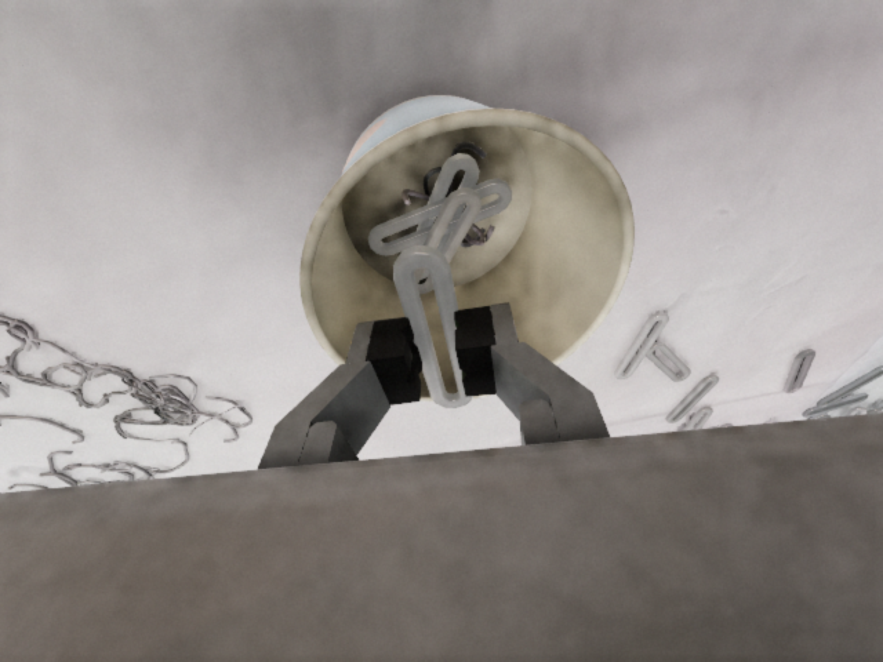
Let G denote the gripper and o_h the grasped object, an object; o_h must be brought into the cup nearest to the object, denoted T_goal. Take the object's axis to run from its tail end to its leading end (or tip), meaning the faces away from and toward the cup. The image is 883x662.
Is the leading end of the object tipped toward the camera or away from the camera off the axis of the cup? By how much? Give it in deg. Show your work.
Leading end at [439, 336]
10 mm back along its center line: [438, 361]
If it were straight, that would be at [445, 361]
The difference has a component of 1.3 px toward the camera
At about 2.55 px/mm, that's 1.3 / 2.55 = 0.5 mm
Its tail end leans asin(0.5 / 10) = 3° that way, so its leading end points away from the camera
=> away, 3 degrees

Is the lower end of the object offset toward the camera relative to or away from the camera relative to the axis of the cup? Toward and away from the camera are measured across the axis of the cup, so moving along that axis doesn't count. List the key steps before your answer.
Leading end at [439, 336], cup at [474, 299]
Gap along the axis ≈ 5.9 mm
Pushed straight in, it lands at [436, 324]
Its miss has a component of 11.9 px away from the camera
Scale that way ≈ 2.58 px/mm
Offset = 11.9 / 2.58 = 4.6 mm
=> away

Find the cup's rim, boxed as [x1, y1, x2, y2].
[311, 125, 626, 398]

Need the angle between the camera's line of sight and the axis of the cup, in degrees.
39 degrees

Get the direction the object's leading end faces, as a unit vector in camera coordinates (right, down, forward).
[0.01, -0.66, 0.75]
